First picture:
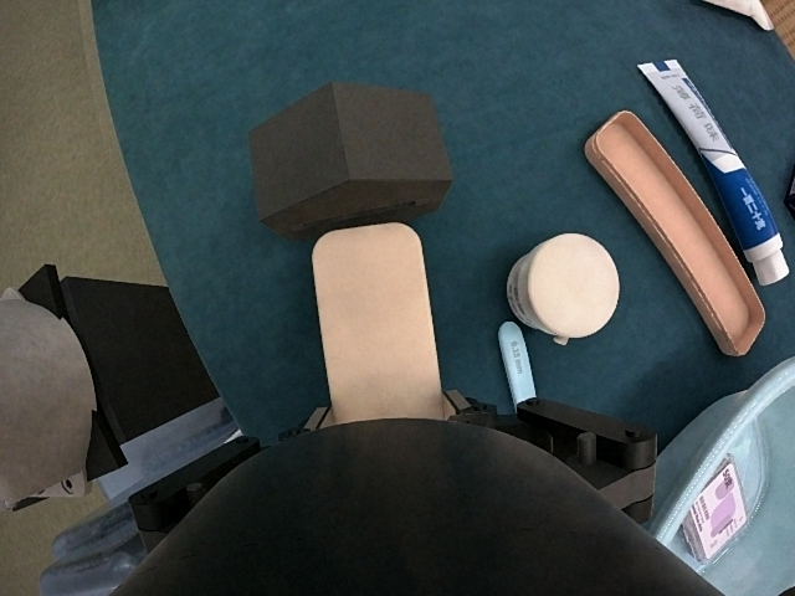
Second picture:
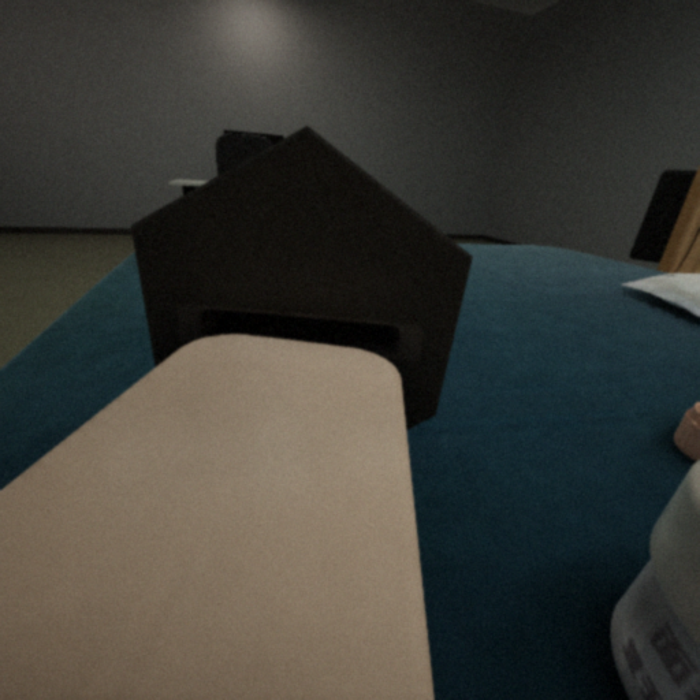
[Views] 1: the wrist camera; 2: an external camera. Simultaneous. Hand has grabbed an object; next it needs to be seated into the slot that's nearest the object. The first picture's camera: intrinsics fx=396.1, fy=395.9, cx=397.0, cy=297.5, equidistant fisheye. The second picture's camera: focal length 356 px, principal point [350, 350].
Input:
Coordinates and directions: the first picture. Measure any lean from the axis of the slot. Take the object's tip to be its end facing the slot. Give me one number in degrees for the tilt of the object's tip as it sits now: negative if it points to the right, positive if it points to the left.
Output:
-4°

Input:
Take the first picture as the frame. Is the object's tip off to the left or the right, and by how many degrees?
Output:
The right, 4°

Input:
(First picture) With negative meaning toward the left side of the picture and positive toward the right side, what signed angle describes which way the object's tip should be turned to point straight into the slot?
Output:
-4°

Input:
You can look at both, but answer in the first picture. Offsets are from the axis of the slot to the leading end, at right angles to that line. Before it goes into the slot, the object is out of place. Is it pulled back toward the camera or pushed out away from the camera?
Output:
Pushed out

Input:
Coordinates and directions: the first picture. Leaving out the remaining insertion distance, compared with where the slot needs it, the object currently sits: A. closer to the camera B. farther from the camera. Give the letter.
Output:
B

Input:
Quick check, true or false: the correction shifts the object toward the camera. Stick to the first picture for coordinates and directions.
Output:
True
